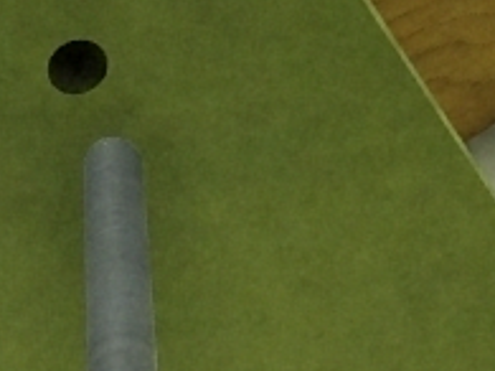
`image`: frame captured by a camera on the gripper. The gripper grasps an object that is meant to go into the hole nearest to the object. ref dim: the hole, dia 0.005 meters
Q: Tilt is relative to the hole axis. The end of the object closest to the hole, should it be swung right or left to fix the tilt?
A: It should be swung left.
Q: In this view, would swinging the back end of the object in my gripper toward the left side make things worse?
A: Yes
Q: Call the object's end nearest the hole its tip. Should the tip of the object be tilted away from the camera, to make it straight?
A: No
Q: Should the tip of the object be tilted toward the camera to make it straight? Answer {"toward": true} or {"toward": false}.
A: {"toward": true}
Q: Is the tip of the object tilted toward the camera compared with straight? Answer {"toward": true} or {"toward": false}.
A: {"toward": false}
